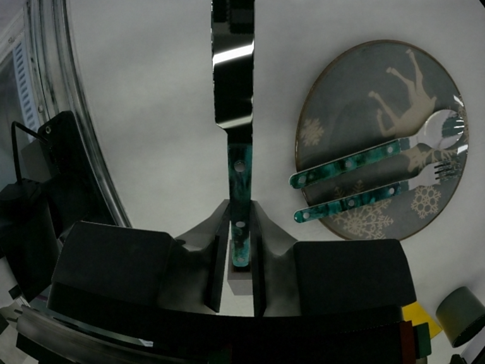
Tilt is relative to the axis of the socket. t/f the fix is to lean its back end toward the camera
true

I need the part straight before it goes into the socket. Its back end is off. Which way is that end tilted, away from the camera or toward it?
Away from the camera.

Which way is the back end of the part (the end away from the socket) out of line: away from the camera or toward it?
Away from the camera

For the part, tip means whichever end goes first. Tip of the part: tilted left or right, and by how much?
Left by 7°

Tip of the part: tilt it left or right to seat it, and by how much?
Right by 7°

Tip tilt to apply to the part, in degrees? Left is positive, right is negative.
-7°
